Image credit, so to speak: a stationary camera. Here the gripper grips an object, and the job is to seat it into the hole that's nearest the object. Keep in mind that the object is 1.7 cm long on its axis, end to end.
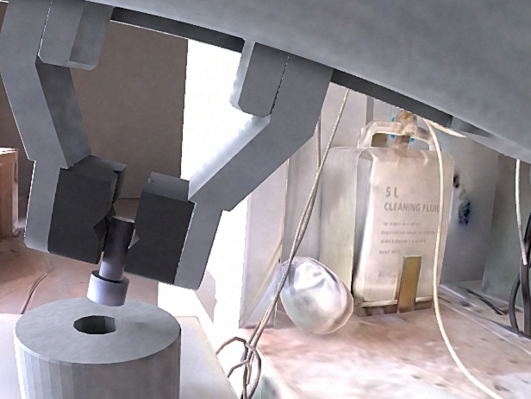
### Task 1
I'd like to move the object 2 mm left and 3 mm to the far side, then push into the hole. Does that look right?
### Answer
No. That move goes the wrong way. Swing the object's back end 13° left, pivoting on its lower end. Shift the object 2 mm left and 3 mm to the near side. Then slide it straight in.
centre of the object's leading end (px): (105, 298)
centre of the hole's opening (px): (97, 324)
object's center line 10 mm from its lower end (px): (116, 252)
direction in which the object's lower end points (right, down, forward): [-0.26, 0.96, 0.07]
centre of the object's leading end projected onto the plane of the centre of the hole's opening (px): (106, 319)
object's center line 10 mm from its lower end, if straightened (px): (105, 251)
